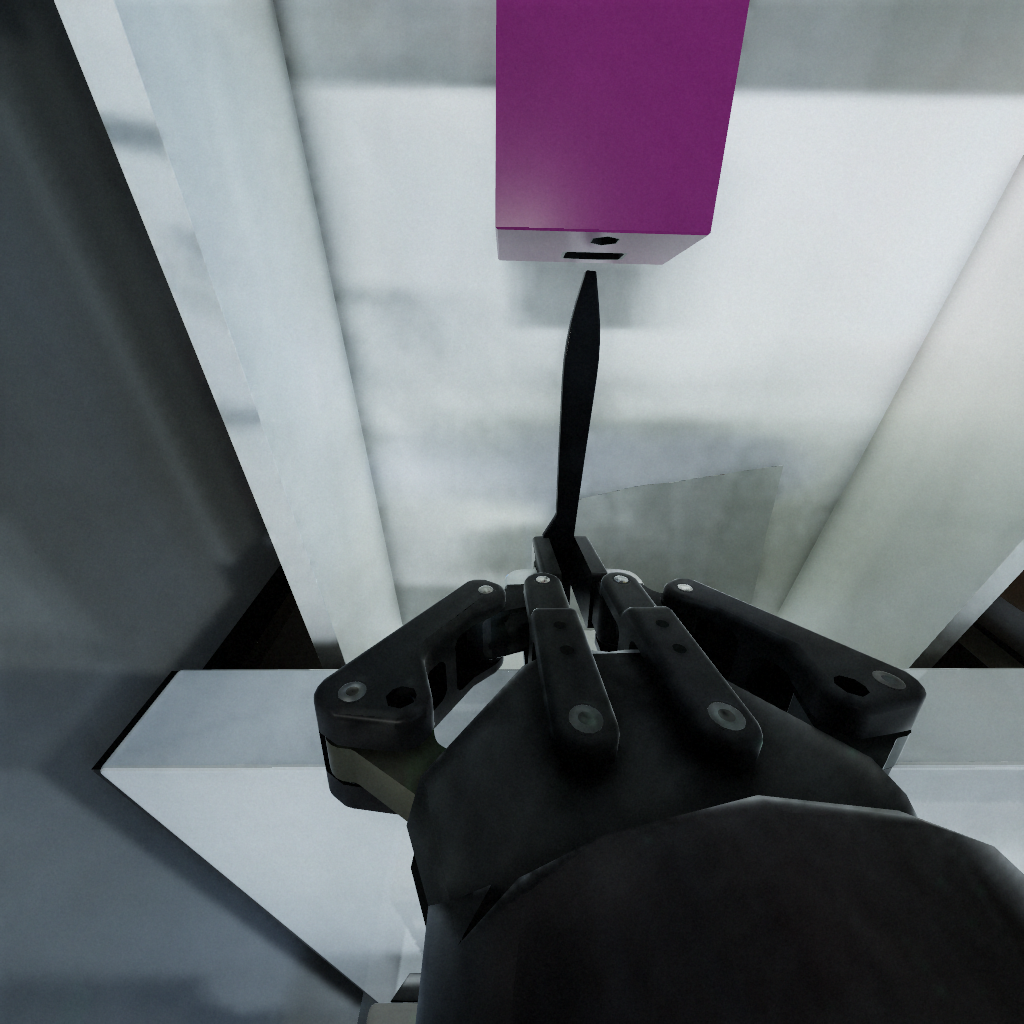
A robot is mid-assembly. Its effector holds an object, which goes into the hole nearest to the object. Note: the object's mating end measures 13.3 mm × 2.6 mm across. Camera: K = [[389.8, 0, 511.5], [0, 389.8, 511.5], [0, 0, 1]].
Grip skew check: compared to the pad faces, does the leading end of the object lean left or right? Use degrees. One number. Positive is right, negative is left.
+1

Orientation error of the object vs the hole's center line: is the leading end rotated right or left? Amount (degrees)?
1° right

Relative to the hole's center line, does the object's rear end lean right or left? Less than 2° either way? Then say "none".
none

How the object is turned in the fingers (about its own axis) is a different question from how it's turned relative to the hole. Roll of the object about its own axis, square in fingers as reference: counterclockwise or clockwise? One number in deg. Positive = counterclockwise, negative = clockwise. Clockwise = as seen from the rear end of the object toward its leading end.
-11

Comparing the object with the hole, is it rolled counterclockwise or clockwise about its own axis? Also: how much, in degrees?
13° clockwise

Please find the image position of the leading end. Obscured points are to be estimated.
[590, 271]

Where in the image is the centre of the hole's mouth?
[592, 256]

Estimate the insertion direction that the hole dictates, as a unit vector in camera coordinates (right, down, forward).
[0.02, -0.94, -0.35]

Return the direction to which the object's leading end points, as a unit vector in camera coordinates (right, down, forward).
[0.04, -0.94, -0.33]

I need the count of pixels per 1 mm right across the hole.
3.0

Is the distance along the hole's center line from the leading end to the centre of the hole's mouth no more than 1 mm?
No

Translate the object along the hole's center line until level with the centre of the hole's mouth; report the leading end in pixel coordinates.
[591, 256]
